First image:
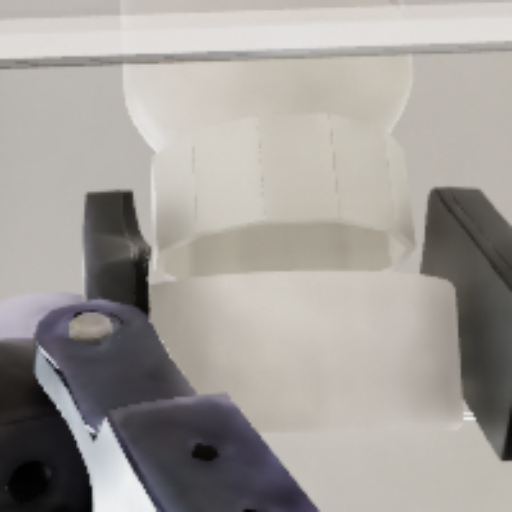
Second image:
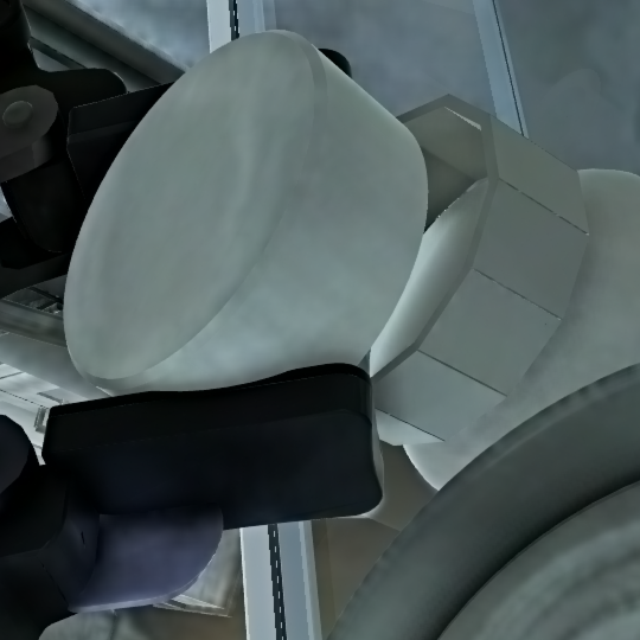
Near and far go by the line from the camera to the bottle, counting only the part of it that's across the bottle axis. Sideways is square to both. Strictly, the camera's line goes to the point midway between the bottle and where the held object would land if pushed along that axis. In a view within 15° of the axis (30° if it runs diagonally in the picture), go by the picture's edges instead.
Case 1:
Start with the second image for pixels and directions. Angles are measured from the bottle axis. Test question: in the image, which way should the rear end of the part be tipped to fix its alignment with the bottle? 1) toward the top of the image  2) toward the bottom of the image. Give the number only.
2
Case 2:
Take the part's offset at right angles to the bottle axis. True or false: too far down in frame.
True
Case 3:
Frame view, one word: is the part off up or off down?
down
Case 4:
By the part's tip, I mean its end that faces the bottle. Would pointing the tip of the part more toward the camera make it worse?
No
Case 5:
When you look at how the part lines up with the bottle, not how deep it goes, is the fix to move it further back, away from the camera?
No
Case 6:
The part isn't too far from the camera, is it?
Yes, it is.
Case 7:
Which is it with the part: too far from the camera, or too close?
Too far from the camera, 4.4 mm.
